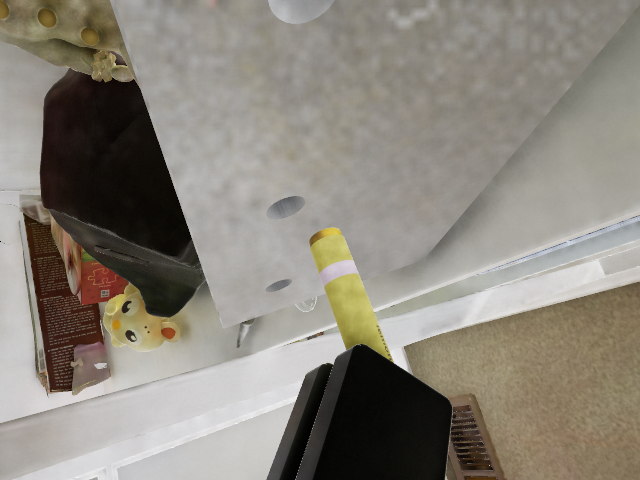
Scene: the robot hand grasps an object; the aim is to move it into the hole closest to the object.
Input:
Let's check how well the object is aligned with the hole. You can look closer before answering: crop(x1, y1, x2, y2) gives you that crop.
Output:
crop(210, 130, 460, 380)
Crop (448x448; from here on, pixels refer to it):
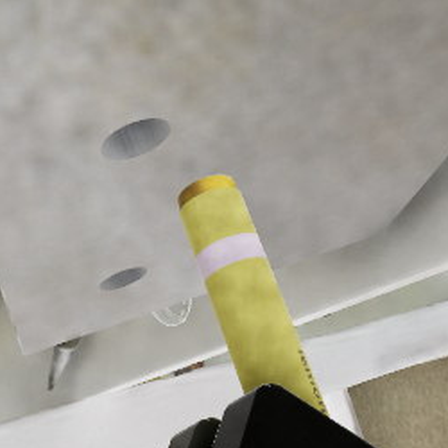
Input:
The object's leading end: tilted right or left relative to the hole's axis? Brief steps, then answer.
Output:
Leading end at (204, 189)
20 mm back along its center line: (263, 343)
If it were straight, that would be at (269, 342)
The difference has a component of 6.6 px left
At about 8.93 px/mm, that's 6.6 / 8.93 = 0.7 mm
Its tail end leans asin(0.7 / 20) = 2° that way, so its leading end points right
Answer: Right
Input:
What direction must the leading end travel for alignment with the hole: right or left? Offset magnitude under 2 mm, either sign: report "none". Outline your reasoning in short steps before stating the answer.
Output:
Leading end at (204, 189), hole at (135, 139)
Gap along the axis ≈ 9.5 mm
Pushed straight in, it lands at (176, 123)
Its miss has a component of 43.8 px right
Scale that way ≈ 8.0 px/mm
Offset = 43.8 / 8.0 = 5.5 mm
Answer: Left
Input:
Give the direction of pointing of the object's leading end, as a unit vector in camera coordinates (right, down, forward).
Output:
[-0.32, -0.86, 0.39]
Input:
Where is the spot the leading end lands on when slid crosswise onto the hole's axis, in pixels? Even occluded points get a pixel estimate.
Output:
(162, 205)
